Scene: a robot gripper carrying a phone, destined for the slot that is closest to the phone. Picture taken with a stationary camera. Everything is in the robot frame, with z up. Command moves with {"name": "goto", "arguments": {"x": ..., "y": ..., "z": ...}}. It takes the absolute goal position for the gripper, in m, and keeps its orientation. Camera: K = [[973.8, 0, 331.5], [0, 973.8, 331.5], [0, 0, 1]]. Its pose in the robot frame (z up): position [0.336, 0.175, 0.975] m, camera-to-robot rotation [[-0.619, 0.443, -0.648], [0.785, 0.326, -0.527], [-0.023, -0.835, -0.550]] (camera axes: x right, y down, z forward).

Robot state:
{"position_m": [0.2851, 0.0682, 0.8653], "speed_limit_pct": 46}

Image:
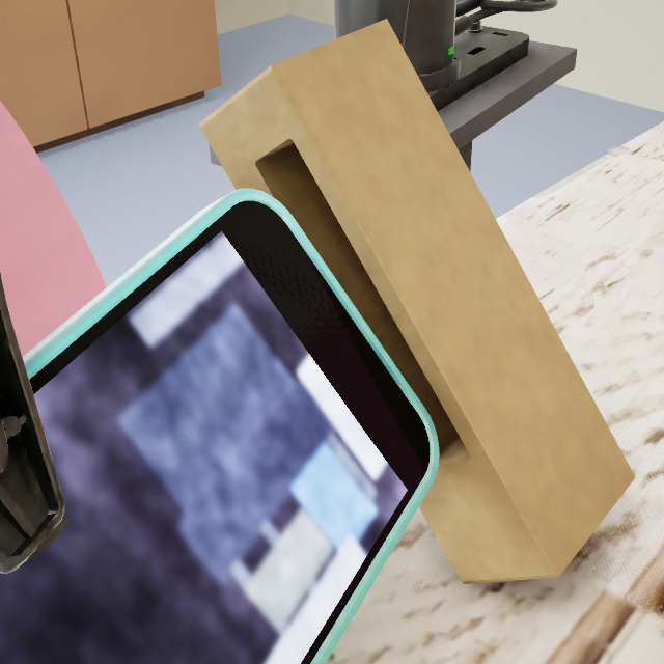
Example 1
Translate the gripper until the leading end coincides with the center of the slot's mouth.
{"name": "goto", "arguments": {"x": 0.2795, "y": 0.0685, "z": 0.8653}}
